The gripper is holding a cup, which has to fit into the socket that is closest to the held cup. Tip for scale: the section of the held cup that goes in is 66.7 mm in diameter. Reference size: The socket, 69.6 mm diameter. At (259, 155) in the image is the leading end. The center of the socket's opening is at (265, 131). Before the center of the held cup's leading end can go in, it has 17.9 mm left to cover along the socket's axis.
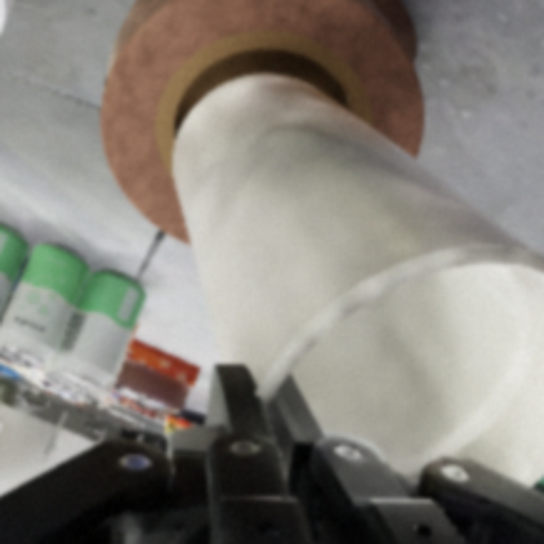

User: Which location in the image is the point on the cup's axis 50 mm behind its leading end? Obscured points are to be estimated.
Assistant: (303, 218)
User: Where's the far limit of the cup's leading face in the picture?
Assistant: (273, 228)
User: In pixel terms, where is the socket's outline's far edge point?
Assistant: (277, 204)
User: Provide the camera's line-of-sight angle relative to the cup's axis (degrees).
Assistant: 29°
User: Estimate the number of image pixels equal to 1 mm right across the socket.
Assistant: 2.6
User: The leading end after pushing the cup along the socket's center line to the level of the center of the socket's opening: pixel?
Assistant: (255, 132)
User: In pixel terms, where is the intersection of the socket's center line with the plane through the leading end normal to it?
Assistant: (269, 154)
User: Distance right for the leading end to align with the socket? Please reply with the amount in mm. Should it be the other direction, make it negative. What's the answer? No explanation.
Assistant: 3.8
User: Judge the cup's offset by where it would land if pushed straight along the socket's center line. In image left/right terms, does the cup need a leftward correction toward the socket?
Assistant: No
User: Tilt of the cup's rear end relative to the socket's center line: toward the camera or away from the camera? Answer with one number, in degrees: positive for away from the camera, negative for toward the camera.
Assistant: -4
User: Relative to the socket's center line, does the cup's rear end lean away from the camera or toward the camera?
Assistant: Toward
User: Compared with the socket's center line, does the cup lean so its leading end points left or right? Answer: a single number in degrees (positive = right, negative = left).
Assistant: -12
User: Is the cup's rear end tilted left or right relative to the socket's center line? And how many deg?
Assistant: Right, 12°
